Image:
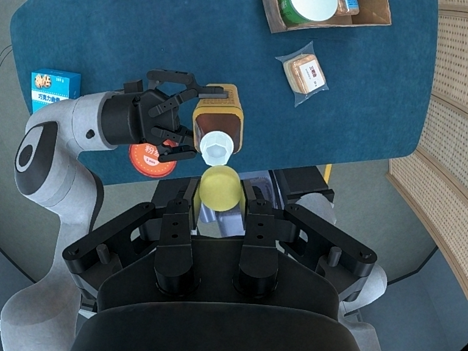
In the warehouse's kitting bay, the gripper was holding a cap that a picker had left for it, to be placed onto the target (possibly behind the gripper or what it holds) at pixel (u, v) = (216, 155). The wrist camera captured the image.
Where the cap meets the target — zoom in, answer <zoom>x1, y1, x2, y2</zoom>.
<zoom>170, 140, 270, 240</zoom>
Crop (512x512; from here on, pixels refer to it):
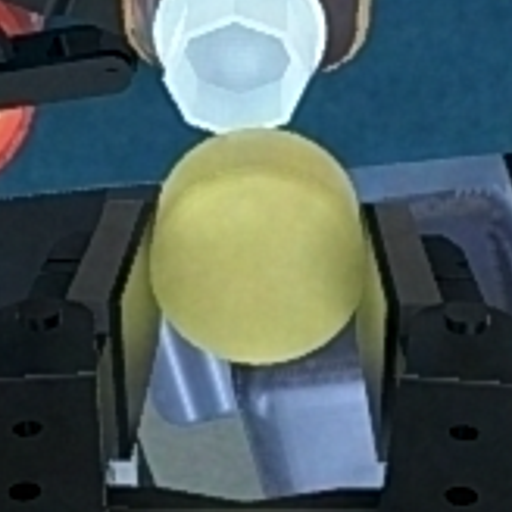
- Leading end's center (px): [258, 223]
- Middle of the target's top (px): [236, 78]
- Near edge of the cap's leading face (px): [263, 126]
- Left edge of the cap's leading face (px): [156, 217]
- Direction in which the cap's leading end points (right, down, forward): [-0.06, -0.36, 0.93]
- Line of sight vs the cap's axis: 23 degrees
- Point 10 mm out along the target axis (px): [233, 108]
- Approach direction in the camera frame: [-0.03, -0.58, 0.82]
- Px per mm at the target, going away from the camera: 4.9
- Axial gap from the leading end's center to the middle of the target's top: 35.7 mm
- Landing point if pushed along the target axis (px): [262, 102]
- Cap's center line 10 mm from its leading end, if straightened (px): [256, 265]
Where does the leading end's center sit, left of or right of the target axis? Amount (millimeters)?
5.0 mm right
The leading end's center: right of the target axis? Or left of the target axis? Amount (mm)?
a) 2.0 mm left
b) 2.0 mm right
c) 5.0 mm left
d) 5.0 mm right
d
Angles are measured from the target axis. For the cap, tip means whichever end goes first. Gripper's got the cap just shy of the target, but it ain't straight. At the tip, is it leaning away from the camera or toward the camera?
Away
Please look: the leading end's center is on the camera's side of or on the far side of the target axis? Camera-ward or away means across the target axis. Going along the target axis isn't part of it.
Far side
